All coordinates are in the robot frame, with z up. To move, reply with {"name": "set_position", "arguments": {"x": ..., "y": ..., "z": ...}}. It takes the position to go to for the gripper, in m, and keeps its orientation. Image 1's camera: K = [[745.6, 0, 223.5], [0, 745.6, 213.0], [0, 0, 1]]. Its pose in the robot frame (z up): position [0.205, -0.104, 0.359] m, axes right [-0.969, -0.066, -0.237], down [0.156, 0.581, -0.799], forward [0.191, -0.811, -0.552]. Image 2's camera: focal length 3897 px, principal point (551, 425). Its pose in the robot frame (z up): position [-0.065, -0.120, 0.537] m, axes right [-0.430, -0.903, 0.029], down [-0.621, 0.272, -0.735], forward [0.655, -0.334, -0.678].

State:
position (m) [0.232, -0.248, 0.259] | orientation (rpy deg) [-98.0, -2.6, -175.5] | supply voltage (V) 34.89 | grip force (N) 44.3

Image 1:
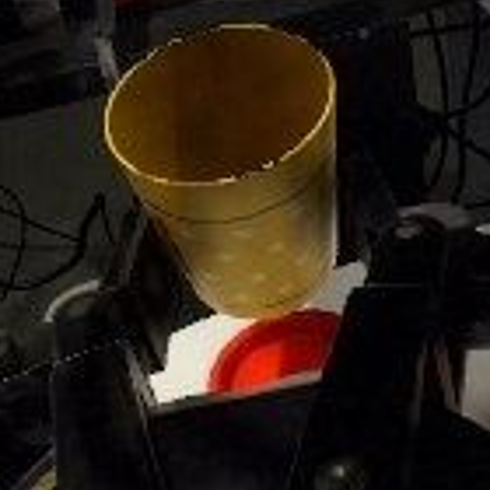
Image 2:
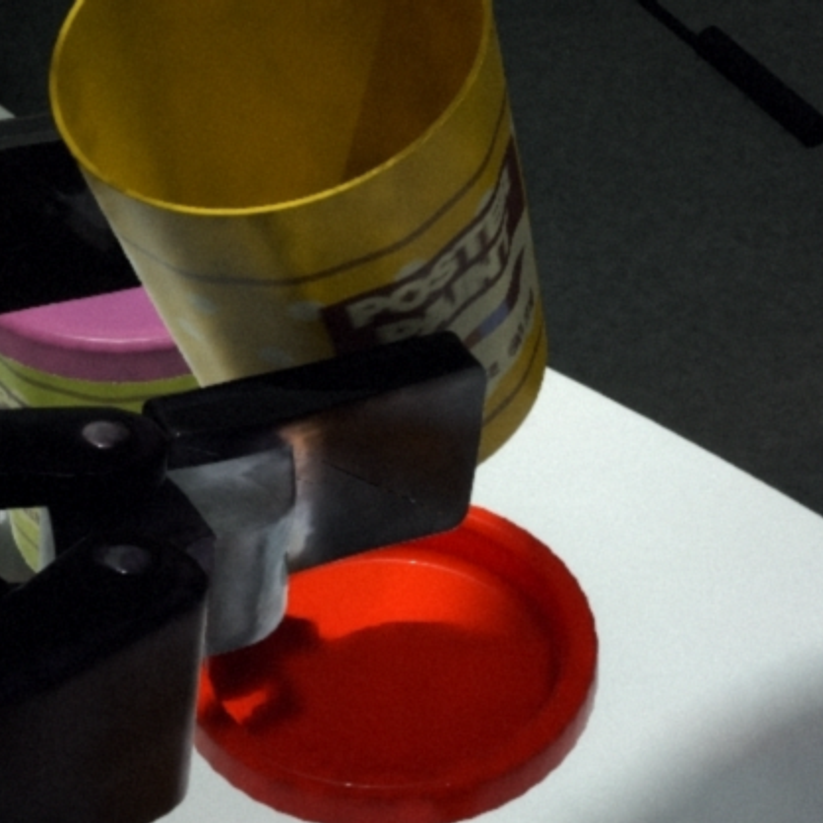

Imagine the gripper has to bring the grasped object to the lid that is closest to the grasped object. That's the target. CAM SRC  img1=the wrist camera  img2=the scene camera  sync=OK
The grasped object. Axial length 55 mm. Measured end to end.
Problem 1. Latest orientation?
[-98.0, -2.6, -175.5]

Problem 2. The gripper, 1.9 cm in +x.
{"name": "set_position", "arguments": {"x": 0.251, "y": -0.248, "z": 0.259}}

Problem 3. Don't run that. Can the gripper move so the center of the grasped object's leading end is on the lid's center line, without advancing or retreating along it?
{"name": "set_position", "arguments": {"x": 0.231, "y": -0.247, "z": 0.259}}
